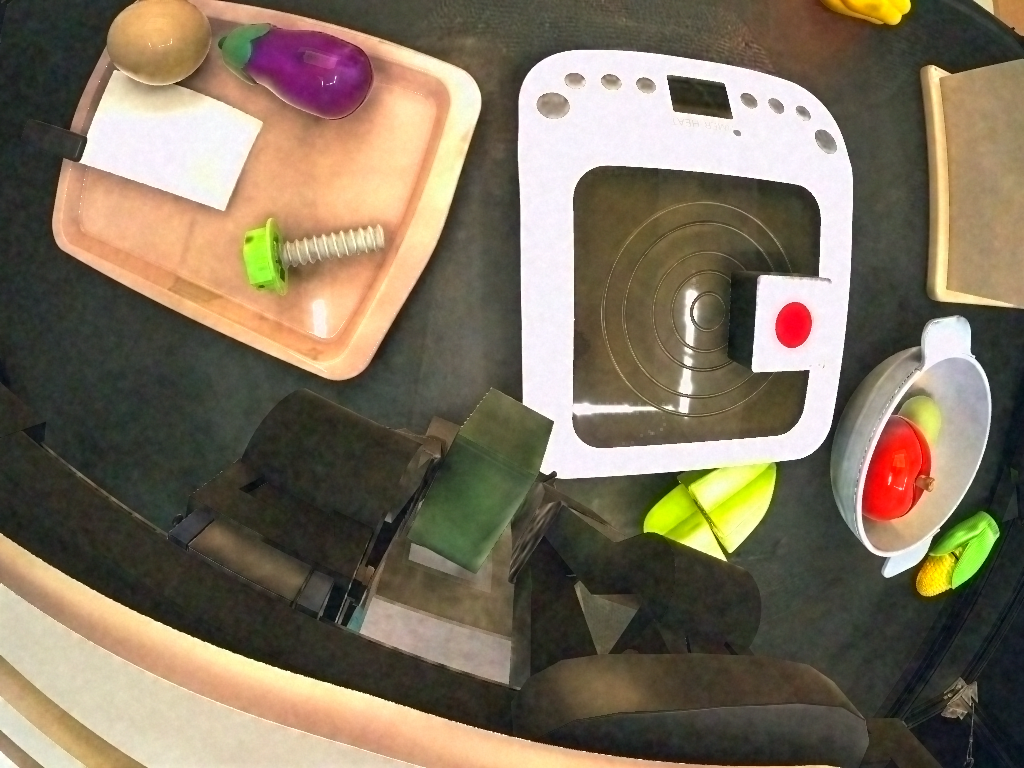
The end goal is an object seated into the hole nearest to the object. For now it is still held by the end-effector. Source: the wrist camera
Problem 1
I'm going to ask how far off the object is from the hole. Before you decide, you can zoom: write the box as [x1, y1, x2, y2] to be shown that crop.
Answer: [300, 350, 600, 650]
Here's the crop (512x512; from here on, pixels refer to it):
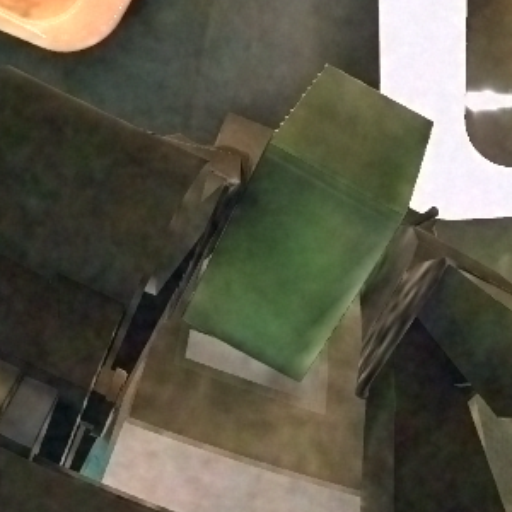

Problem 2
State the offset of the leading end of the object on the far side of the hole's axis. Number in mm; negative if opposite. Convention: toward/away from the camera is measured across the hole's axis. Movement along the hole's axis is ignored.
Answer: -0.1

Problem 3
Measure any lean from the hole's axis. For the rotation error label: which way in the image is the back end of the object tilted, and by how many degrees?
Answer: Right, 3°

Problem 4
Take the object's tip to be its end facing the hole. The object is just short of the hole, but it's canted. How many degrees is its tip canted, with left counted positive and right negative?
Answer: +3°

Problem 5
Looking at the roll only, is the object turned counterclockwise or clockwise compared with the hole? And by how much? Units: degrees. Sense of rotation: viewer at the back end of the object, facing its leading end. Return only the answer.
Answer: Clockwise, 11°

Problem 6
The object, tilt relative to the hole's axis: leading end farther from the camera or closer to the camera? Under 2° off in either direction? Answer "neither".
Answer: Farther

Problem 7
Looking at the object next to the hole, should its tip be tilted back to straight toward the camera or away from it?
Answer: Its tip should be tilted back toward the camera.

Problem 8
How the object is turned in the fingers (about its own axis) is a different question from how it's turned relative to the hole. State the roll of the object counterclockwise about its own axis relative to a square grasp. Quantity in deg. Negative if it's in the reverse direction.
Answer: -9
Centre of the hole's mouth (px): [260, 315]
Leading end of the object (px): [270, 294]
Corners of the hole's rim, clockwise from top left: [213, 241], [321, 282], [318, 403], [182, 356]
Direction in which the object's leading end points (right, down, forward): [-0.44, 0.83, 0.35]
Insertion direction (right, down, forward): [-0.40, 0.88, 0.24]
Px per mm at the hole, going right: 5.5

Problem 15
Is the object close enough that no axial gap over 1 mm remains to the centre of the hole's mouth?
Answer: No
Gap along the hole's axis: 5.2 mm
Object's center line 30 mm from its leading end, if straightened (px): [336, 152]
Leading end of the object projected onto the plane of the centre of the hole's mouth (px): [260, 315]
